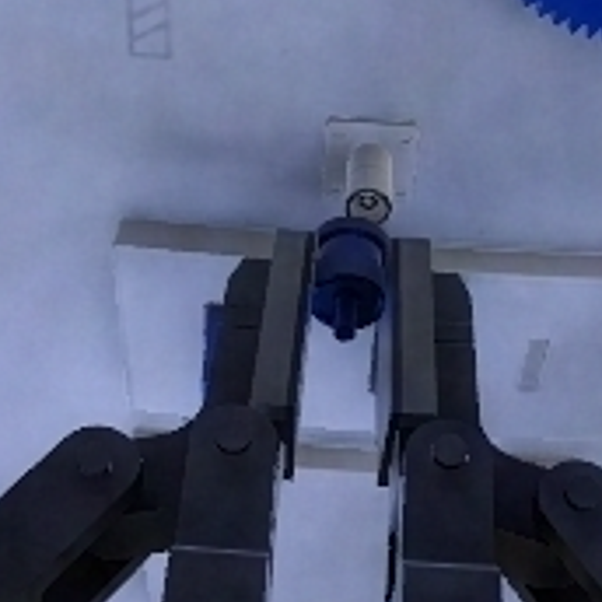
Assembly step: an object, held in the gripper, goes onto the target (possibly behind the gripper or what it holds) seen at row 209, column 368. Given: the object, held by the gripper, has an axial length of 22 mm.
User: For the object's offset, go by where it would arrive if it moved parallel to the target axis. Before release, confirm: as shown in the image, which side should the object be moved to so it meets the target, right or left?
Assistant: Right
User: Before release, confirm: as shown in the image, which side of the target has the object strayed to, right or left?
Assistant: Left
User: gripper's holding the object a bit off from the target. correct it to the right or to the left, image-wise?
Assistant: to the right
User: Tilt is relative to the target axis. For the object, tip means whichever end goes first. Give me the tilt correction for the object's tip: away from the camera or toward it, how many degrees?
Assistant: Away from the camera, 3°
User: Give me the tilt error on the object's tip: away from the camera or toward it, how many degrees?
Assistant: Toward the camera, 3°
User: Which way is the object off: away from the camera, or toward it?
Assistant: away
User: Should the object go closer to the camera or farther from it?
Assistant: Closer
